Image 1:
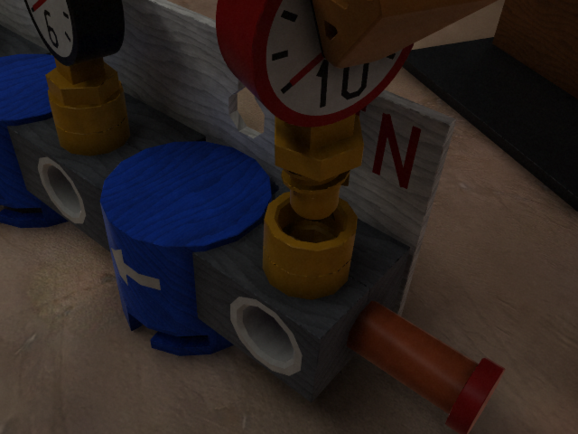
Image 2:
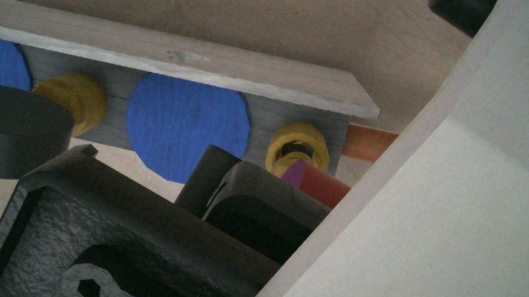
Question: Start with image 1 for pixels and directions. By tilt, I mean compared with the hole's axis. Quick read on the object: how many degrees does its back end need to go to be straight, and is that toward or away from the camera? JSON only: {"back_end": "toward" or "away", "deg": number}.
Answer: {"back_end": "away", "deg": 4}
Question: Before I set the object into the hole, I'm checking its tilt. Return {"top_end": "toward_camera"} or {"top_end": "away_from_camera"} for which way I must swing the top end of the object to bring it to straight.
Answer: {"top_end": "away_from_camera"}
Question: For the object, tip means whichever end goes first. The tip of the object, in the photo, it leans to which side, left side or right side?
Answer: right
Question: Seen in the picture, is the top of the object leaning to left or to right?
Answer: left
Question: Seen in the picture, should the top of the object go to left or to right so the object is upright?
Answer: right
